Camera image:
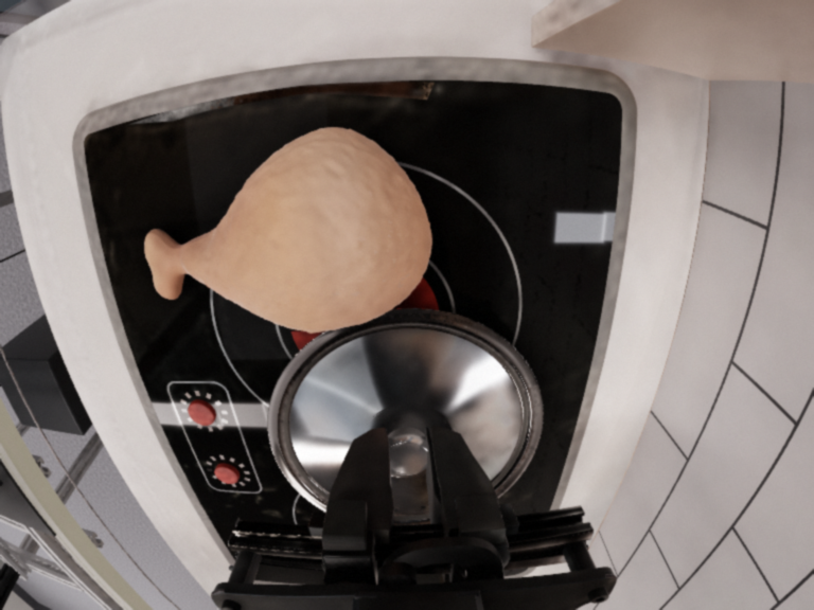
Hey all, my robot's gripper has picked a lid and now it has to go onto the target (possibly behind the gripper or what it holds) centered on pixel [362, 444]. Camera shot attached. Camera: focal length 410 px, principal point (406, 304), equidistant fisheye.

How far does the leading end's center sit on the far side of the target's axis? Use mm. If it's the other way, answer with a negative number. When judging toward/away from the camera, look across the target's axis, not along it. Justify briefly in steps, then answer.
Leading end at (407, 435), target at (362, 444)
Gap along the axis ≈ 12.6 mm
Pushed straight on, it lands at (405, 413)
Its miss has a component of 32.2 px to the near side
Scale that way ≈ 1.84 px/mm
Offset = 32.2 / 1.84 = 17.5 mm
Answer: -17.5

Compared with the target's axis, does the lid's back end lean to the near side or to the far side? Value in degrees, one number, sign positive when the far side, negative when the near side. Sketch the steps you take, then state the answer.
Leading end at (407, 435)
10 mm back along its center line: (408, 453)
If it were straight, that would be at (408, 455)
The difference has a component of 2.1 px to the near side
At about 2.02 px/mm, that's 2.1 / 2.02 = 1.0 mm
Its back end leans asin(1.0 / 10) = 6° that way, so its leading end points to the far side
Answer: -6

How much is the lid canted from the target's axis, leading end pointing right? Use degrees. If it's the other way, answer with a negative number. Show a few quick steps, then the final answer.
Leading end at (407, 435)
10 mm back along its center line: (408, 453)
If it were straight, that would be at (408, 455)
The difference has a component of 0.4 px right
At about 2.94 px/mm, that's 0.4 / 2.94 = 0.1 mm
Its back end leans asin(0.1 / 10) = 1° that way, so its leading end points left
Answer: -1

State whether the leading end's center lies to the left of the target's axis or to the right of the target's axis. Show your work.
Leading end at (407, 435), target at (362, 444)
Gap along the axis ≈ 12.6 mm
Pushed straight on, it lands at (405, 413)
Its miss has a component of 43.3 px right
Scale that way ≈ 2.53 px/mm
Offset = 43.3 / 2.53 = 17.1 mm
Answer: Right

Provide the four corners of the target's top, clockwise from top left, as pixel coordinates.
(80, 135), (624, 94), (526, 573), (246, 579)

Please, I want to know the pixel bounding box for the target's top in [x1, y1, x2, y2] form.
[80, 94, 624, 579]

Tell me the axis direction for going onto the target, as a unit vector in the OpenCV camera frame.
[-0.04, -0.42, 0.91]

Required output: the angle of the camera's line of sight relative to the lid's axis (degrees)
37
